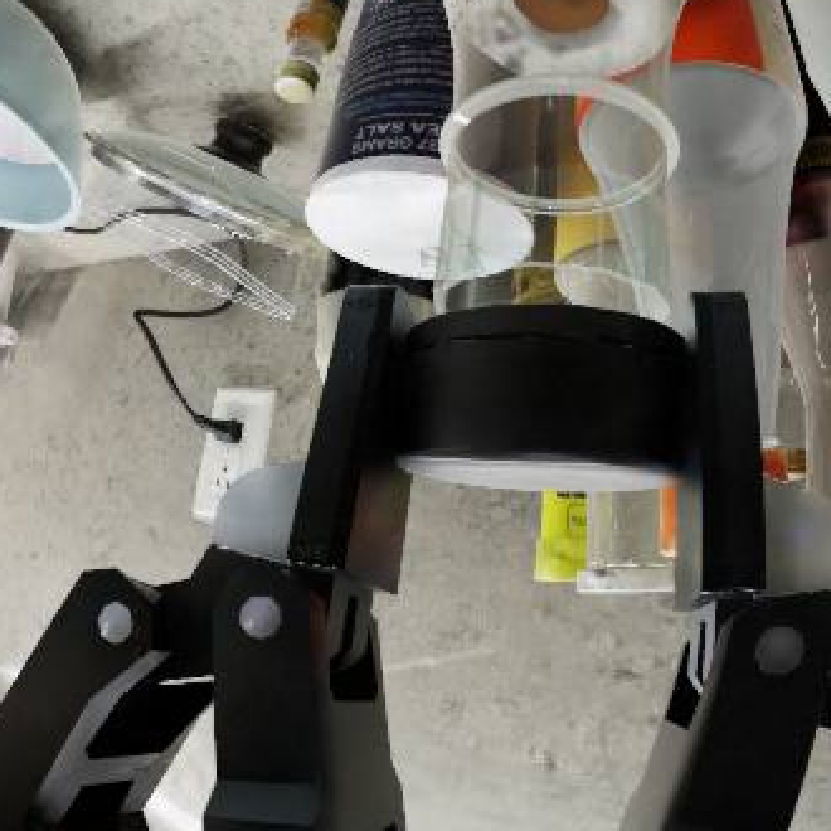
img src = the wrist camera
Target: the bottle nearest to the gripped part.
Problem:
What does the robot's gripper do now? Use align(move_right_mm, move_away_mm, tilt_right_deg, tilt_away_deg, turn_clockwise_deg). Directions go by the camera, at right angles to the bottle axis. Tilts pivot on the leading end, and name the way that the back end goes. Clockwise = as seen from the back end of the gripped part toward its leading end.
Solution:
align(0.1, -0.1, -1, 0, 0)

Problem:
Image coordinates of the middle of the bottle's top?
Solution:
x=550, y=312

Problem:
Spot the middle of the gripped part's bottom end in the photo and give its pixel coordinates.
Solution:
x=547, y=351

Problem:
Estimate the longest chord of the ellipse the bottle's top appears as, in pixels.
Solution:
239 px

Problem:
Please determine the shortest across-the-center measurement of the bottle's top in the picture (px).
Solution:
85 px

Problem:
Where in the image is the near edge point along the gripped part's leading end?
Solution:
x=549, y=299

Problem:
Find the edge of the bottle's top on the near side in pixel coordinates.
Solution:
x=553, y=261

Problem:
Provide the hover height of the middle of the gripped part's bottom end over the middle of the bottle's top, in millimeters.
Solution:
5.8 mm

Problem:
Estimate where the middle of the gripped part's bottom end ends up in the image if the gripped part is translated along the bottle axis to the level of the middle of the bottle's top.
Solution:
x=549, y=312

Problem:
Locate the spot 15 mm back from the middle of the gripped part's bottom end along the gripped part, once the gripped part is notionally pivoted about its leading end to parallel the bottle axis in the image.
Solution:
x=539, y=456
